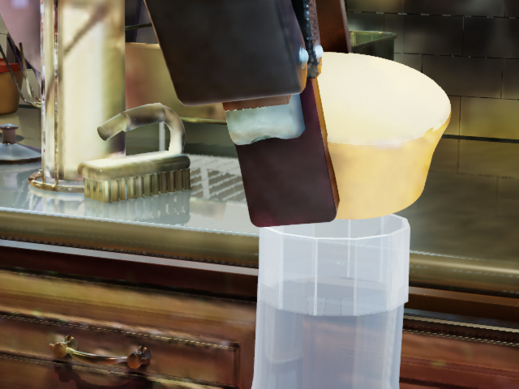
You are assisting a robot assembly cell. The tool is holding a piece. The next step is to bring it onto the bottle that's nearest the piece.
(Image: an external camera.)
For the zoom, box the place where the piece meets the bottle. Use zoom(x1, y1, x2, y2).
zoom(200, 50, 460, 310)
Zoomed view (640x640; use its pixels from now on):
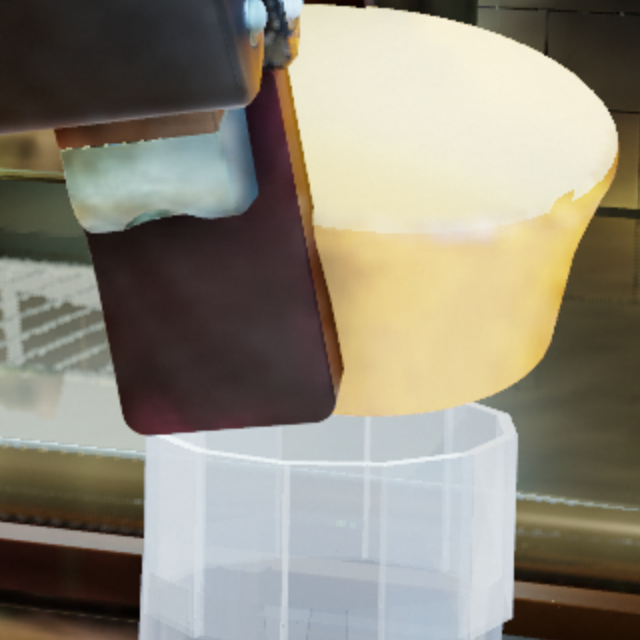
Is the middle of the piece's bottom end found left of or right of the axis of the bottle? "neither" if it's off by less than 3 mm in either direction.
neither
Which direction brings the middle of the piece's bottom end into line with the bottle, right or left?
left
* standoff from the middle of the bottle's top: 14.2 mm
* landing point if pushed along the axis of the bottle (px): (337, 438)
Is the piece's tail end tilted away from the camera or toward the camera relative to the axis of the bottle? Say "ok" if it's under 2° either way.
toward
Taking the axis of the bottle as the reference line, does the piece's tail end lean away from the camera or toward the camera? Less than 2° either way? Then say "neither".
toward
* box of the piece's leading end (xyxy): [126, 209, 552, 417]
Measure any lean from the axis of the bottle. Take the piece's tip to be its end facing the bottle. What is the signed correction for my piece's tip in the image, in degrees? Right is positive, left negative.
4°
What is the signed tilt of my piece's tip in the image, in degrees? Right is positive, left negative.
-4°
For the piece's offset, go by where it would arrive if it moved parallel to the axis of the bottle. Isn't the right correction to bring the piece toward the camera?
No
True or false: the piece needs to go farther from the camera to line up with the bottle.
True
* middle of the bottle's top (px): (326, 422)
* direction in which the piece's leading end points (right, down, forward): [-0.06, 0.86, 0.50]
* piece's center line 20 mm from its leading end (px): (357, 139)
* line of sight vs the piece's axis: 61°
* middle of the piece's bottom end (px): (339, 307)
